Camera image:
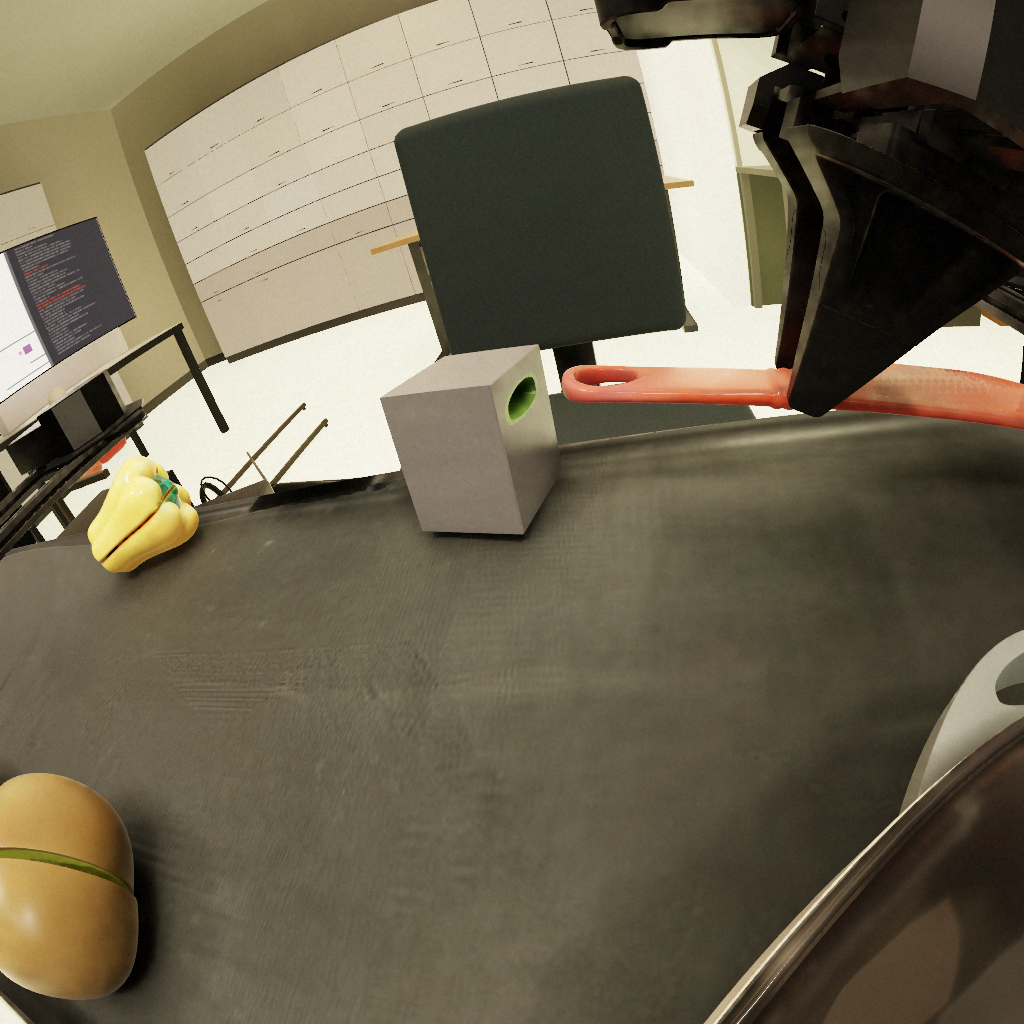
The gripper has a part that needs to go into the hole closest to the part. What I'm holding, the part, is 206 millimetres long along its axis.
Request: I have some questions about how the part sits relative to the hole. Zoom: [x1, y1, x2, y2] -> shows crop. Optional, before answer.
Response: [380, 160, 820, 600]
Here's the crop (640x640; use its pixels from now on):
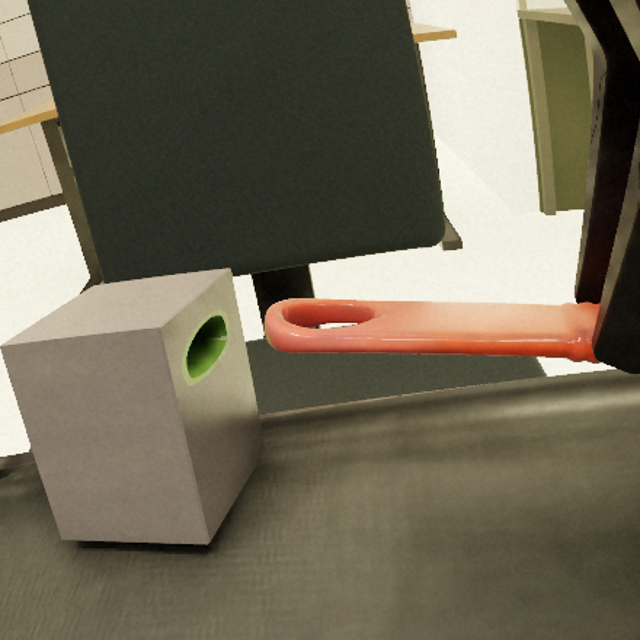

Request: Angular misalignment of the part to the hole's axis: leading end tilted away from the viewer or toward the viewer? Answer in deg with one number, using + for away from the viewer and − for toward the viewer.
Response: -5

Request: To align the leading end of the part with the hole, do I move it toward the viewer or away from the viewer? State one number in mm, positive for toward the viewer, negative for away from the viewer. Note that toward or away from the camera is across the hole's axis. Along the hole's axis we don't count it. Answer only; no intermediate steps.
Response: -1.6

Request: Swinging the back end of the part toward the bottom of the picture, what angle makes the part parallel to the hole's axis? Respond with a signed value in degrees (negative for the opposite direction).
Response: -3

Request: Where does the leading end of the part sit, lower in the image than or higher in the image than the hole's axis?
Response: Higher

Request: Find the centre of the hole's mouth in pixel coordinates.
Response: (207, 345)

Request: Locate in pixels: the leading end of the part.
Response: (265, 324)

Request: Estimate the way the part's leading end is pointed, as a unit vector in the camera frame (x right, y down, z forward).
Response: [-0.95, -0.03, 0.31]

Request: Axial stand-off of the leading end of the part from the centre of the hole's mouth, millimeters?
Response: 14.6 mm

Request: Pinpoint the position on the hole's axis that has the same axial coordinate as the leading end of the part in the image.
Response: (269, 340)
